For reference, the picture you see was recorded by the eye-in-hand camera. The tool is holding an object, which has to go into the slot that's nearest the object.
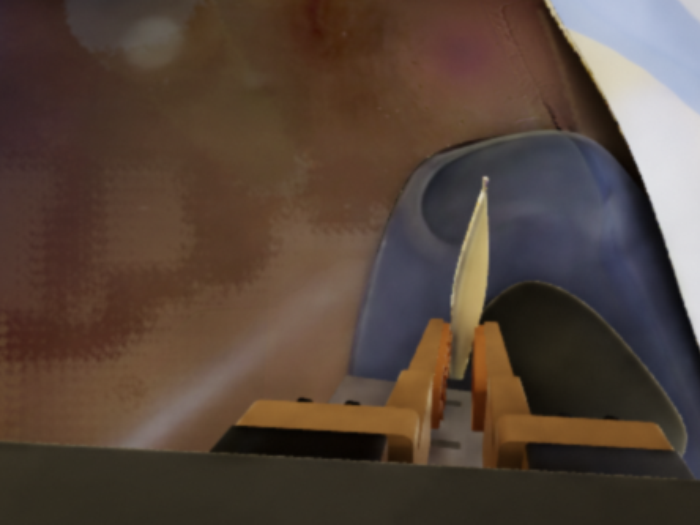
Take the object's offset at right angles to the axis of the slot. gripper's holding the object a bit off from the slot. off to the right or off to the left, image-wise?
to the right
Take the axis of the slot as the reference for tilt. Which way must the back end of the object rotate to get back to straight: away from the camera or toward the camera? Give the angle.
Away from the camera, 17°
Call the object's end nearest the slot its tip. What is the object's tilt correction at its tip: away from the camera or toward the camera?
The tip needs 17° toward the camera.
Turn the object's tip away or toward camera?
toward
